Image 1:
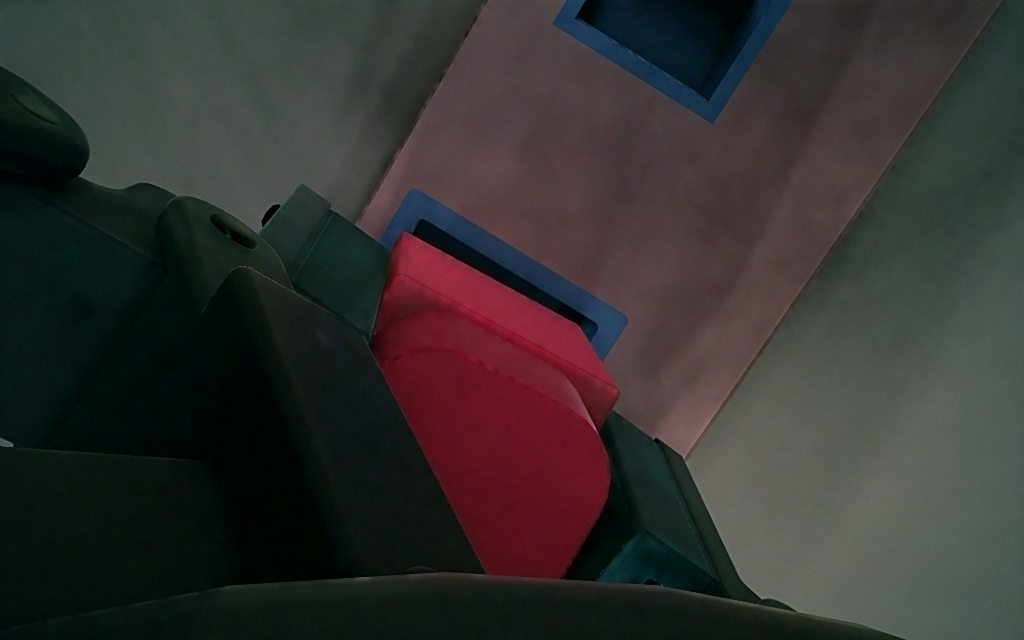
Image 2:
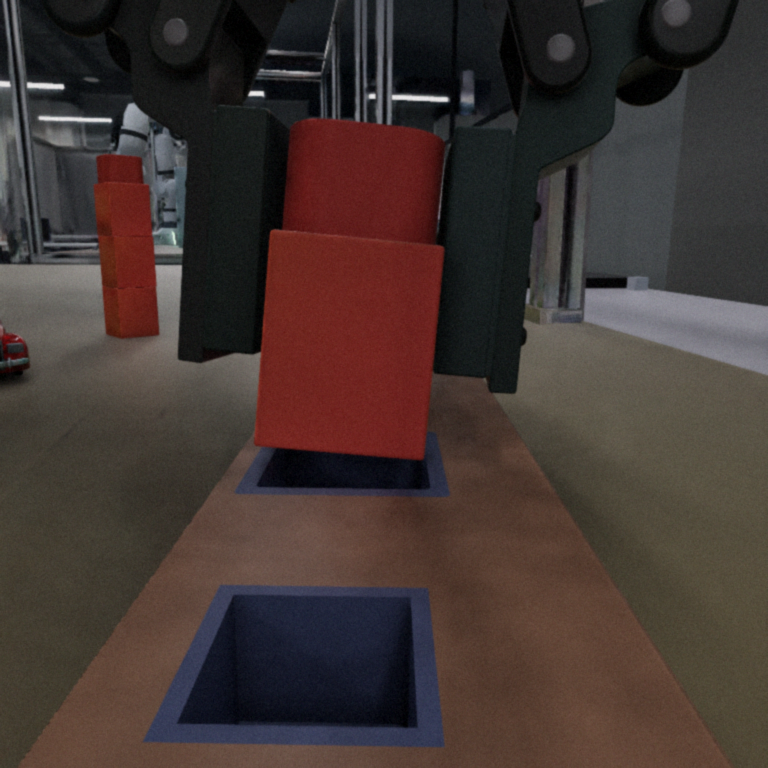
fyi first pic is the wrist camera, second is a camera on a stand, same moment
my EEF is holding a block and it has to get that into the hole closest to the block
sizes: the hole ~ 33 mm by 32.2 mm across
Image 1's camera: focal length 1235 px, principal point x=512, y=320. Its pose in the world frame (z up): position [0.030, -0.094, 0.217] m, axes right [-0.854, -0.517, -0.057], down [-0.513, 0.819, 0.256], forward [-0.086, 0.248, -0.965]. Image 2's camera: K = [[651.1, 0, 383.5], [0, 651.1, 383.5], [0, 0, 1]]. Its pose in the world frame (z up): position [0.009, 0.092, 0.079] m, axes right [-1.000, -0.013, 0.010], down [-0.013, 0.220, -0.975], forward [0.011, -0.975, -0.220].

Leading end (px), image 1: x=442, y=370
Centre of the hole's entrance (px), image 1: x=456, y=359
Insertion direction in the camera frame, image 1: [0.06, -0.26, 0.96]
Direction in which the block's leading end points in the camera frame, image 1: [-0.07, -0.20, 0.98]
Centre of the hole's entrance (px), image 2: x=348, y=458
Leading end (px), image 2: x=342, y=437
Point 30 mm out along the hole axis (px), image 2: x=348, y=314
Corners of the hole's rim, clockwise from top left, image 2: x=284, y=434, x=422, y=436, x=430, y=489, x=255, y=487
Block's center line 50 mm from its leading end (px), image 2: x=364, y=188
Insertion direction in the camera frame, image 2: [-0.01, 0.98, 0.22]
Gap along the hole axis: 5.0 mm
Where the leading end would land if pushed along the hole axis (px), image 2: x=342, y=460
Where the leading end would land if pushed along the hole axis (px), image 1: x=446, y=360

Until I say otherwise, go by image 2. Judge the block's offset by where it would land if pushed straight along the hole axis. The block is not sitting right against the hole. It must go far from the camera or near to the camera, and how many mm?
Far from the camera, by 0.9 mm.

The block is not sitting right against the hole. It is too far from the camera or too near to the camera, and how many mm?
Too near to the camera, by 0.9 mm.

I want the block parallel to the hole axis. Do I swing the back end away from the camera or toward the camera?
Toward

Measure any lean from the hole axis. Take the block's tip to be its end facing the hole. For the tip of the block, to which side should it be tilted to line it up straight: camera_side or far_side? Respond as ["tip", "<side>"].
["tip", "far_side"]

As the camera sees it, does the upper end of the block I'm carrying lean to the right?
Yes

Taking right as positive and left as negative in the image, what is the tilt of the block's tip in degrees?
-5°

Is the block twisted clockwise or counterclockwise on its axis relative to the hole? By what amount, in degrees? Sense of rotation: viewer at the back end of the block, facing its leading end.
Counterclockwise, 2°

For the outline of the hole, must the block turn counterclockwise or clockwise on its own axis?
Clockwise

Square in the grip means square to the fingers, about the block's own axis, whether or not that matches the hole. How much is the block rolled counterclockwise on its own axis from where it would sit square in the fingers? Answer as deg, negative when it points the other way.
+7

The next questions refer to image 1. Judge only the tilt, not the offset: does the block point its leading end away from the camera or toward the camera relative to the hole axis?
Away

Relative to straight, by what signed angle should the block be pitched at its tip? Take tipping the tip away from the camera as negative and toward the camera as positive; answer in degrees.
+6°
